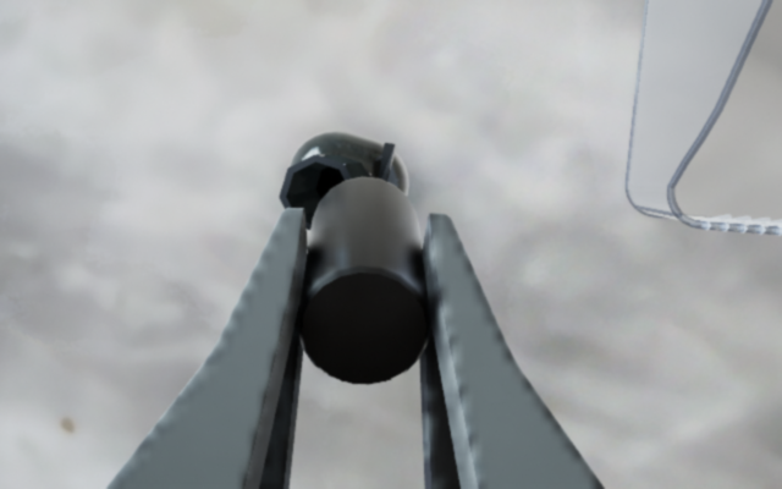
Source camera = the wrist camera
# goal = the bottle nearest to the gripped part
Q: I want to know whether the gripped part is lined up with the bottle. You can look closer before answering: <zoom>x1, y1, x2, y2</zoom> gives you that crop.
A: <zoom>200, 110, 480, 390</zoom>
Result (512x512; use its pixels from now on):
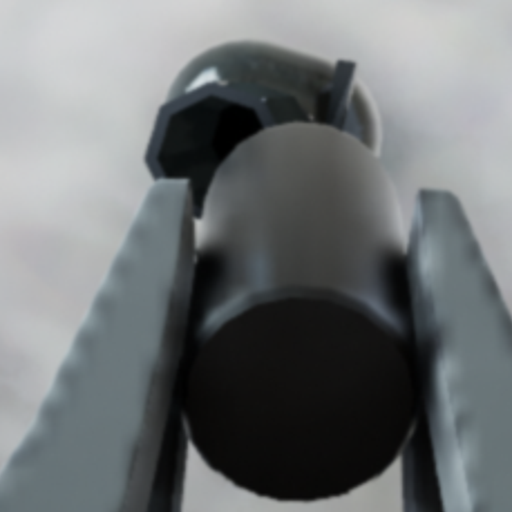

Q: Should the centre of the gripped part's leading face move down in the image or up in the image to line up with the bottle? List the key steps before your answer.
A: Leading end at [302, 214], bottle at [215, 154]
Gap along the axis ≈ 5.1 mm
Pushed straight on, it lands at [306, 210]
Its miss has a component of 55.9 px down in the image
Scale that way ≈ 9.07 px/mm
Offset = 55.9 / 9.07 = 6.2 mm
Answer: Up

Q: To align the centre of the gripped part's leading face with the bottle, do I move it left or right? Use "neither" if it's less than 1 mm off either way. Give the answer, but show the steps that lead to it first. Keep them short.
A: Leading end at [302, 214], bottle at [215, 154]
Gap along the axis ≈ 5.1 mm
Pushed straight on, it lands at [306, 210]
Its miss has a component of 89.6 px right
Scale that way ≈ 9.04 px/mm
Offset = 89.6 / 9.04 = 9.9 mm
Answer: Left

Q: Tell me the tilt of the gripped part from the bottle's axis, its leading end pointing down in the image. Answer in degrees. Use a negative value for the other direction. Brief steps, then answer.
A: Leading end at [302, 214]
30 mm back along its center line: [300, 328]
If it were straight, that would be at [272, 246]
The difference has a component of 83.3 px down in the image
At about 11.71 px/mm, that's 83.3 / 11.71 = 7.1 mm
Its back end leans asin(7.1 / 30) = 14° that way, so its leading end points up in the image
Answer: -14

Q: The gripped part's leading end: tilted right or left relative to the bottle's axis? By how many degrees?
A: Left, 4°

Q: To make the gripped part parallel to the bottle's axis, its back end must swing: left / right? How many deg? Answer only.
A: Left, 4°

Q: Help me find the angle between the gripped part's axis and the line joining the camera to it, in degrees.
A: 19°

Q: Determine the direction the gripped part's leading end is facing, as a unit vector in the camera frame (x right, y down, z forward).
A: [-0.03, -0.34, 0.94]
